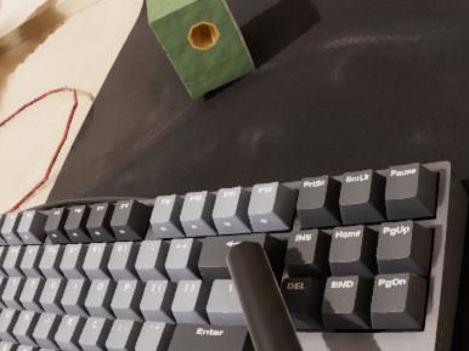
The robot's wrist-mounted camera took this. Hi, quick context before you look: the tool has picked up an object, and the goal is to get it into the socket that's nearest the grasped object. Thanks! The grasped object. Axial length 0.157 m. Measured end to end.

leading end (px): (244, 252)
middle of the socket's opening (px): (203, 35)
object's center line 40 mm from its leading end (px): (274, 335)
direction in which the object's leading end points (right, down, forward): [-0.28, -0.54, 0.79]
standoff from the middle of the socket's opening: 186 mm
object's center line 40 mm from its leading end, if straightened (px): (267, 337)
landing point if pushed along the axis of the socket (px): (190, 33)

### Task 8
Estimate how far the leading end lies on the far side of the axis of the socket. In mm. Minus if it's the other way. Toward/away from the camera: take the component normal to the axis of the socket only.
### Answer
-4

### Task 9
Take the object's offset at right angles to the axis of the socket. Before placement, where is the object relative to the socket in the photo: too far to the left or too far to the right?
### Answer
It's too far to the left.

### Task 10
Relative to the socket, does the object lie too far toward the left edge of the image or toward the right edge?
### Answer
It lies too far toward the left edge.

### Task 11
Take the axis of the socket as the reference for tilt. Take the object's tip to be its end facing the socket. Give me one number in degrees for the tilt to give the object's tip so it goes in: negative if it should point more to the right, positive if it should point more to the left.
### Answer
-3°

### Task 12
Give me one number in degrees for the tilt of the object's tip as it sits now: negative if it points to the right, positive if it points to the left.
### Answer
+3°
